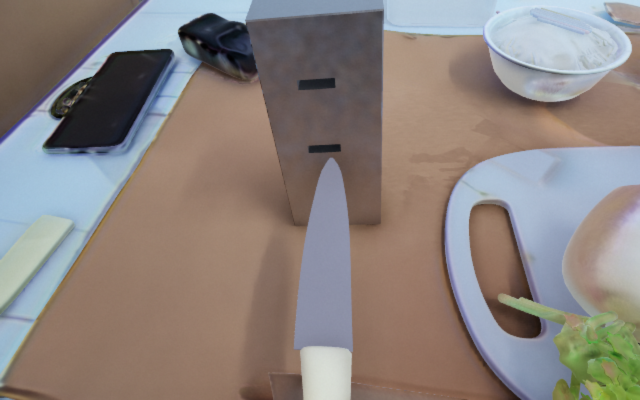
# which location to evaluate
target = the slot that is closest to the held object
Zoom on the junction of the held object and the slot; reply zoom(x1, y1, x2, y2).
zoom(270, 130, 400, 260)
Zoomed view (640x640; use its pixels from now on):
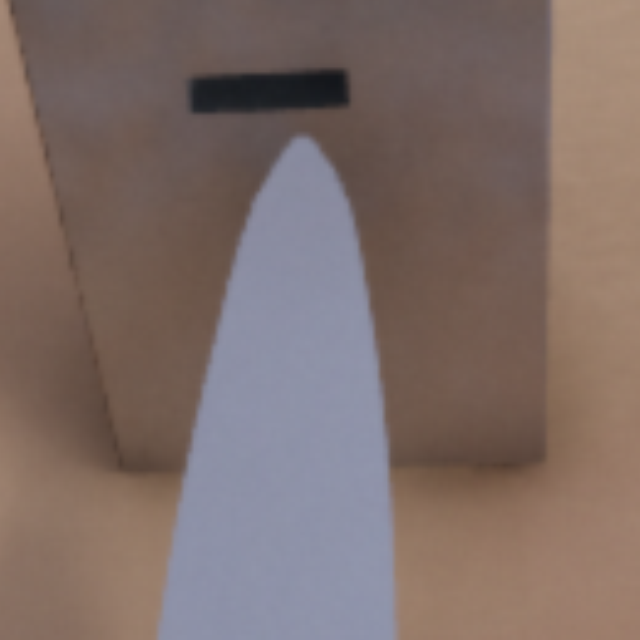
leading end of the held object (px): (303, 138)
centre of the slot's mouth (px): (267, 92)
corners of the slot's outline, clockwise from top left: (184, 77), (346, 69), (349, 107), (190, 114)
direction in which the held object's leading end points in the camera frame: [0.05, -0.79, 0.62]
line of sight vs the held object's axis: 46°
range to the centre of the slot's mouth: 23.2 cm
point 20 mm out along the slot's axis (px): (260, 214)
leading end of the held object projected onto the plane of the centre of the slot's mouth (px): (306, 56)
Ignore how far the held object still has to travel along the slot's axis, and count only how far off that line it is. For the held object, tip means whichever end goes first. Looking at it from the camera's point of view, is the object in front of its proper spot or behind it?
front
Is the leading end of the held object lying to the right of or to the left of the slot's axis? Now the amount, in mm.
4 mm right
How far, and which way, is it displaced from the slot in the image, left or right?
4 mm right
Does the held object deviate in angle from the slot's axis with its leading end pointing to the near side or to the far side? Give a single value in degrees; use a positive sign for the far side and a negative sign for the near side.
-3
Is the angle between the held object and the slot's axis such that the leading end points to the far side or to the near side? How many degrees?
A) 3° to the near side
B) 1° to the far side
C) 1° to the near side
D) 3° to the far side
A
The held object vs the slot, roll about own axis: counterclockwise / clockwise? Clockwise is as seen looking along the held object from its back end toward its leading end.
clockwise
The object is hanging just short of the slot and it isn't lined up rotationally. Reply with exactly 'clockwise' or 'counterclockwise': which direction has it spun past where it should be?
clockwise
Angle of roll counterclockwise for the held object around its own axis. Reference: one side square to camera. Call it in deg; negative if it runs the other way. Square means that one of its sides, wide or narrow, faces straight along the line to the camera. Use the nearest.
-5
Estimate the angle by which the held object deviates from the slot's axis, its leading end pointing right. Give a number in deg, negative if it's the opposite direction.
0
